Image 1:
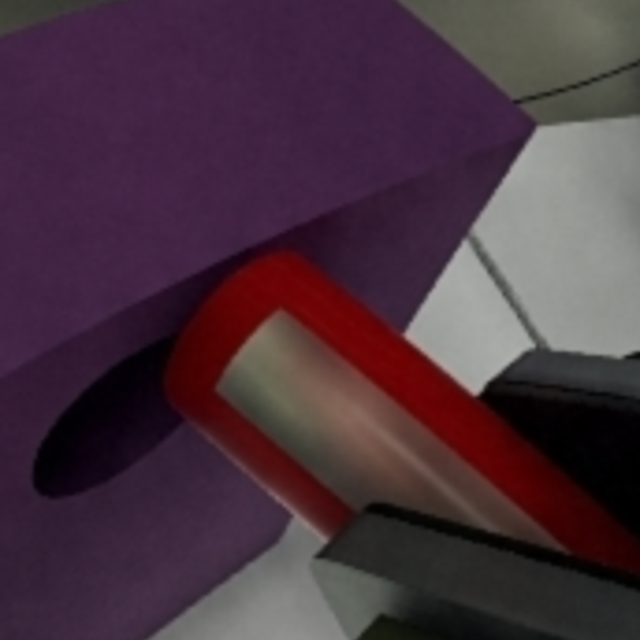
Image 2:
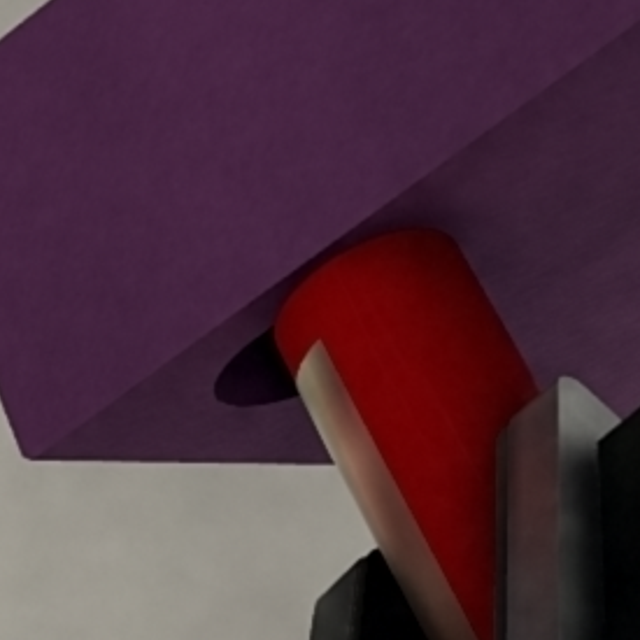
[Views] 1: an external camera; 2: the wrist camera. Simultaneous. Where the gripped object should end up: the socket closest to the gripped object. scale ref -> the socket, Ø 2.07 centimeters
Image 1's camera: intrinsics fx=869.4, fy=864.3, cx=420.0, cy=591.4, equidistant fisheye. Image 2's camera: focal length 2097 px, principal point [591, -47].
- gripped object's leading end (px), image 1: [234, 329]
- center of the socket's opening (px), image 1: [131, 416]

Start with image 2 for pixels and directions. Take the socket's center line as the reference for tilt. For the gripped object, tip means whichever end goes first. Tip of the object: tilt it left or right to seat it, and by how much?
Right by 2°
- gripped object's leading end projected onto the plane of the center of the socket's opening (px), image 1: [225, 318]

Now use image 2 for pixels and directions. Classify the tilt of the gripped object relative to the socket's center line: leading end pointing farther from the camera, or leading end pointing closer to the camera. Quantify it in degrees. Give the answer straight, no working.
farther, 8°

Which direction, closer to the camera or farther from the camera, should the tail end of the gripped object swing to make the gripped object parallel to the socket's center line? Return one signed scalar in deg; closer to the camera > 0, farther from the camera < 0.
-8

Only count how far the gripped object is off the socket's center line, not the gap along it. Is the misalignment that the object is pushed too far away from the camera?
No

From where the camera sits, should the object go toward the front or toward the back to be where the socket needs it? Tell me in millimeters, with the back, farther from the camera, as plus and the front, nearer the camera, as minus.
+10.9 mm
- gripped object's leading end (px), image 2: [366, 291]
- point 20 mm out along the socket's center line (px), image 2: [432, 557]
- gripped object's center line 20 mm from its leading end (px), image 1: [418, 484]

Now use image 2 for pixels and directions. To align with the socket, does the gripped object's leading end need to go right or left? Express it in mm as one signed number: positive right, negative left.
-4.3
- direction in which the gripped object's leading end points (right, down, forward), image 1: [-0.75, -0.66, 0.06]
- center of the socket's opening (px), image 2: [330, 341]
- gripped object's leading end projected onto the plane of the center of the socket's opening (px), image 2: [359, 277]
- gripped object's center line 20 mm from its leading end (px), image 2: [480, 502]
